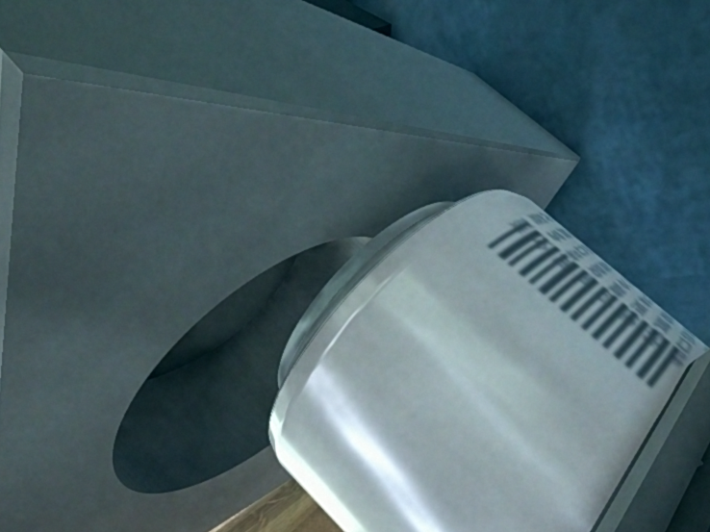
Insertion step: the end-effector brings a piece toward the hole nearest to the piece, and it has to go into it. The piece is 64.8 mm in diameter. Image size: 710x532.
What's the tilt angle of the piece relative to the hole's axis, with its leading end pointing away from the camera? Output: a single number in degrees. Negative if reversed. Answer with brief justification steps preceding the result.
If it were straight, the piece would be seen about 70° from end-on
It's seen about 70° from end-on
Its back end leans 70 - 70 = 0°
So: 0
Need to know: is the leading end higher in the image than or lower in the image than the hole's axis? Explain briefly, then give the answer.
Leading end at (381,308), hole at (281,371)
Gap along the axis ≈ 8.4 mm
Pushed straight in, it lands at (351,280)
Its miss has a component of 113.7 px toward the top of the picture
Scale that way ≈ 5.03 px/mm
Offset = 113.7 / 5.03 = 22.6 mm
So: higher
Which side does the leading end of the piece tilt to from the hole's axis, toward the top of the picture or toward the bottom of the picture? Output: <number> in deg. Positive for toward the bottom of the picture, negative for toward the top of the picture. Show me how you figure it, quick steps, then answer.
Leading end at (381,308)
50 mm back along its center line: (578,494)
If it were straight, that would be at (579,493)
The difference has a component of 1.1 px toward the bottom of the picture
At about 5.65 px/mm, that's 1.1 / 5.65 = 0.2 mm
Its back end leans asin(0.2 / 50) = 0° that way
So: 0
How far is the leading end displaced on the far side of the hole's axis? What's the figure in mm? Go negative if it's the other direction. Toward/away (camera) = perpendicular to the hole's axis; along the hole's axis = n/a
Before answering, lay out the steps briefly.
Leading end at (381,308), hole at (281,371)
Gap along the axis ≈ 8.4 mm
Pushed straight in, it lands at (351,280)
Its miss has a component of 17.4 px nearer to the camera
Scale that way ≈ 2.06 px/mm
Offset = 17.4 / 2.06 = 8.4 mm
So: -8.4
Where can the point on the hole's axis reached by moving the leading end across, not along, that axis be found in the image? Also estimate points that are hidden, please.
(309,399)
